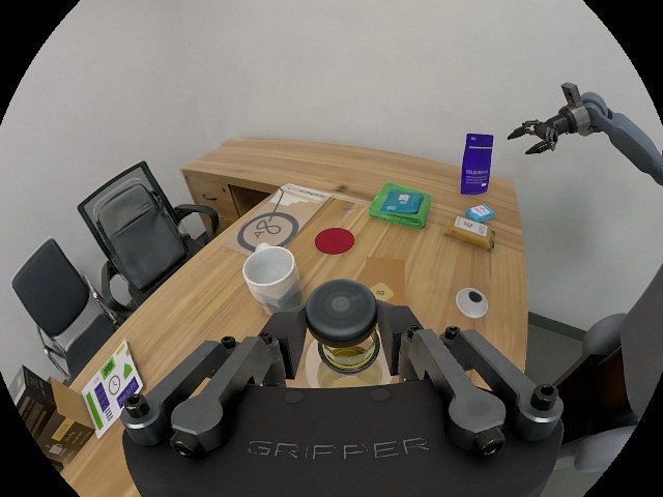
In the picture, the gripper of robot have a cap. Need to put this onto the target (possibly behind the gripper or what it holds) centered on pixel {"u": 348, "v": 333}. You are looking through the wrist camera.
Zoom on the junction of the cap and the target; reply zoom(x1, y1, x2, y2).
zoom(290, 260, 410, 380)
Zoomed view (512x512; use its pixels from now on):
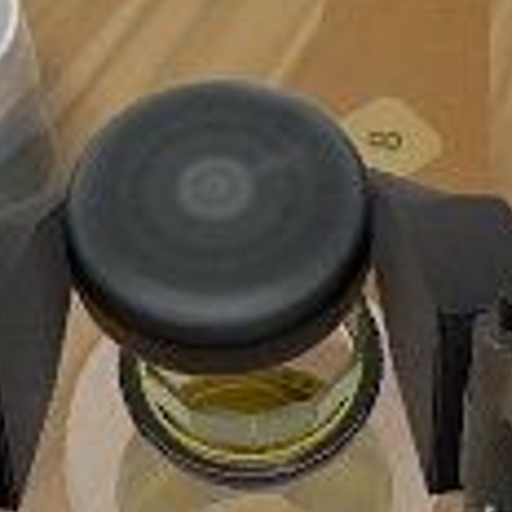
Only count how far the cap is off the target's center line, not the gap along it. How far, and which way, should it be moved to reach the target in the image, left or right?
3.7 mm right
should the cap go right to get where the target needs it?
yes
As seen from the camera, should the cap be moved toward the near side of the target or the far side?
near
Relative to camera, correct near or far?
Near
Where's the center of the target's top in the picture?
[250, 314]
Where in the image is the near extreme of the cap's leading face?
[226, 380]
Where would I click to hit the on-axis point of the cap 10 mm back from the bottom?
[216, 202]
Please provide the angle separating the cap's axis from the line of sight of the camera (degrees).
32
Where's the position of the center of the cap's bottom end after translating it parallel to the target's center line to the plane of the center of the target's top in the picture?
[224, 304]
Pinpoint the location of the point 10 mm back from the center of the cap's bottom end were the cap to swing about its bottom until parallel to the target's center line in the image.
[217, 202]
